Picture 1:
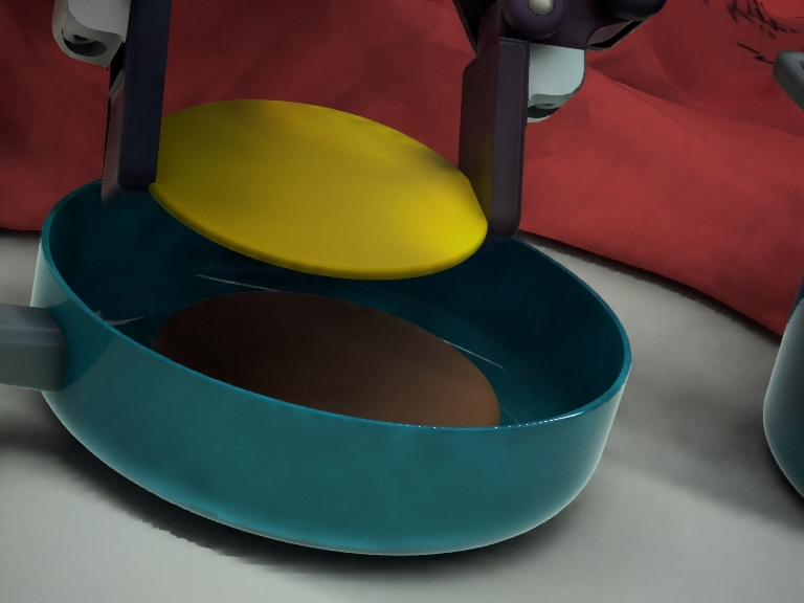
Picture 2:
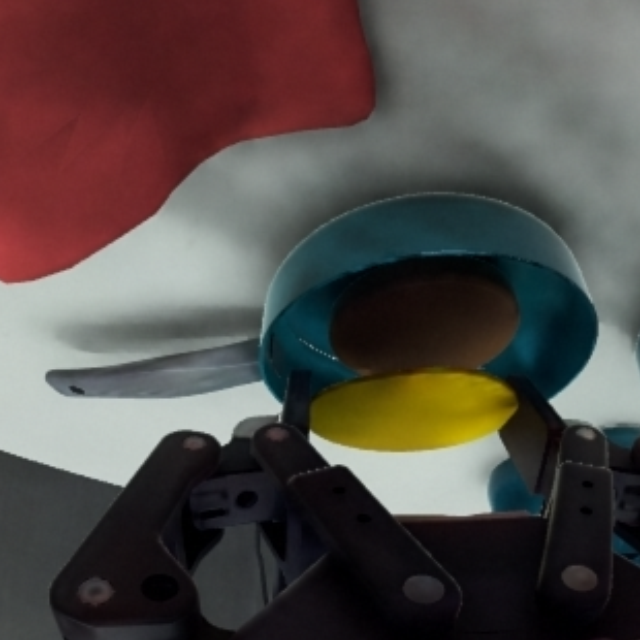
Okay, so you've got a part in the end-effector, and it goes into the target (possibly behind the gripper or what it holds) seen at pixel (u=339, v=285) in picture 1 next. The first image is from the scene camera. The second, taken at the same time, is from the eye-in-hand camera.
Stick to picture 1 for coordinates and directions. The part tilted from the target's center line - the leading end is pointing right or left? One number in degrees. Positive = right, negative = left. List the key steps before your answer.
Leading end at (313, 190)
10 mm back along its center line: (324, 141)
If it were straight, that would be at (324, 140)
The difference has a component of 0.6 px right
At about 5.49 px/mm, that's 0.6 / 5.49 = 0.1 mm
Its rear end leans asin(0.1 / 10) = 1° that way, so its leading end points left
=> -1
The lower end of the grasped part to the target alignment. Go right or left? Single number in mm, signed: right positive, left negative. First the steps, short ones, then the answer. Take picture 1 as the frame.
Leading end at (313, 190), target at (339, 285)
Gap along the axis ≈ 17.2 mm
Pushed straight in, it lands at (293, 273)
Its miss has a component of 47.1 px left
Scale that way ≈ 5.34 px/mm
Offset = 47.1 / 5.34 = 8.8 mm
=> 8.8
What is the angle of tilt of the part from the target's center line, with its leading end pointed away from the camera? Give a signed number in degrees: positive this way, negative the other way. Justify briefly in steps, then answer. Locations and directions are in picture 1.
Leading end at (313, 190)
10 mm back along its center line: (324, 141)
If it were straight, that would be at (324, 140)
The difference has a component of 1.5 px toward the camera
At about 1.83 px/mm, that's 1.5 / 1.83 = 0.8 mm
Its rear end leans asin(0.8 / 10) = 5° that way, so its leading end points away from the camera
=> 5
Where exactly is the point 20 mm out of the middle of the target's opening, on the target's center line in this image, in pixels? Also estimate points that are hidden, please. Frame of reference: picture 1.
(362, 188)
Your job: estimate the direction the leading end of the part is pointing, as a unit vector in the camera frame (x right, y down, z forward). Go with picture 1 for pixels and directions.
[-0.23, 0.85, 0.47]
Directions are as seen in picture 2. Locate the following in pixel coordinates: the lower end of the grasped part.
(410, 412)
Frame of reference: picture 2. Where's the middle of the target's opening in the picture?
(430, 369)
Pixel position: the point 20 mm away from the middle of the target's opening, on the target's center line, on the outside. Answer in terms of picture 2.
(436, 424)
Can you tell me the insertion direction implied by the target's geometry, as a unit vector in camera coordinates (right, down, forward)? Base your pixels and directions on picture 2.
[0.04, -0.79, 0.62]
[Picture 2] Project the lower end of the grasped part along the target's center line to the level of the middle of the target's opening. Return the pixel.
(406, 364)
